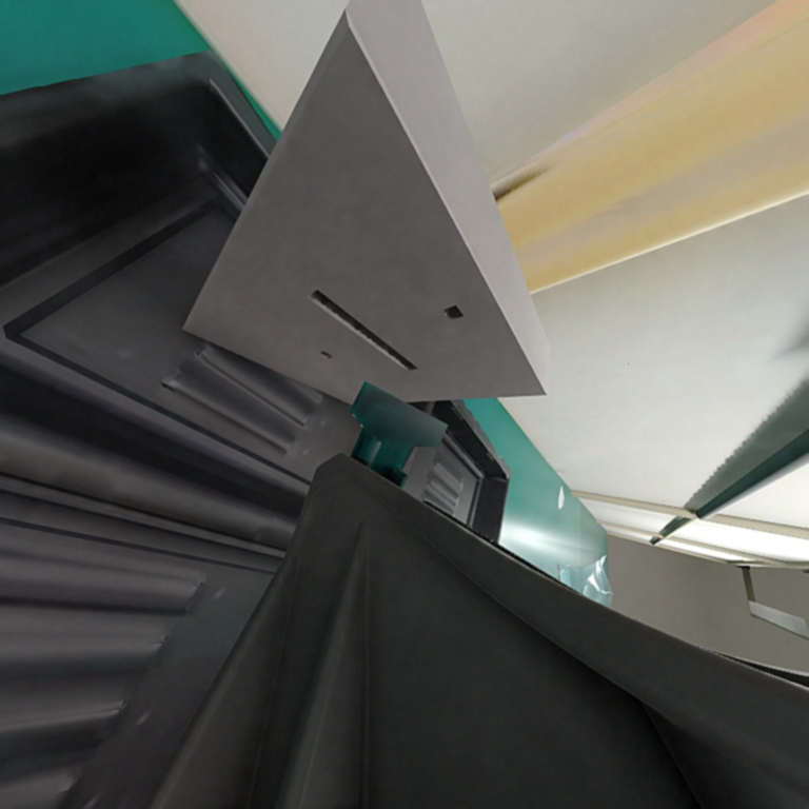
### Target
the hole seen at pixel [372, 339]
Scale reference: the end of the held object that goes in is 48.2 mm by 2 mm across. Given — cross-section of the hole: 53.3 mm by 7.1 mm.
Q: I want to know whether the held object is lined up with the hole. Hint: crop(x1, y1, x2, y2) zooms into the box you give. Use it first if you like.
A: crop(190, 190, 540, 540)
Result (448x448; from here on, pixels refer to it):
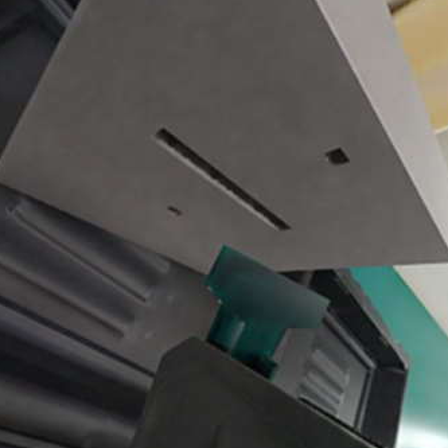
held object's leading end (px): (285, 274)
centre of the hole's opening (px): (233, 191)
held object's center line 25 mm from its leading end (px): (251, 345)
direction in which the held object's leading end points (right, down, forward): [0.44, -0.90, -0.01]
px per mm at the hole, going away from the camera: 1.7
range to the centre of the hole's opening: 9.7 cm
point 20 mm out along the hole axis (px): (216, 250)
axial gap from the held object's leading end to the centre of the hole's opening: 20.3 mm
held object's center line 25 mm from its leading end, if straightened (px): (268, 354)
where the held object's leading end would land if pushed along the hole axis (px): (297, 218)
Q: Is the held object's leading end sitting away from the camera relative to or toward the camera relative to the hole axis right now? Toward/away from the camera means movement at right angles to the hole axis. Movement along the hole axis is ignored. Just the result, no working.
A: away
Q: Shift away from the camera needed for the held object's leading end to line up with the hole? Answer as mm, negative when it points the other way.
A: -6.1
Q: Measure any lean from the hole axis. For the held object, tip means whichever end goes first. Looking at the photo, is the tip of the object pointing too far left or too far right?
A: It's pointing too far right.
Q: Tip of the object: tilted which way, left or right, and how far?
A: 12° to the right
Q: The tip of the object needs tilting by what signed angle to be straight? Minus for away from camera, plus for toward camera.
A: -18°
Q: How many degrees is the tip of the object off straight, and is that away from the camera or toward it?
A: 18°, toward the camera
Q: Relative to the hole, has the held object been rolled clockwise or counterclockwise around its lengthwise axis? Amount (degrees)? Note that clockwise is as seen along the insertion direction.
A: counterclockwise, 6°
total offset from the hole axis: 22.9 mm
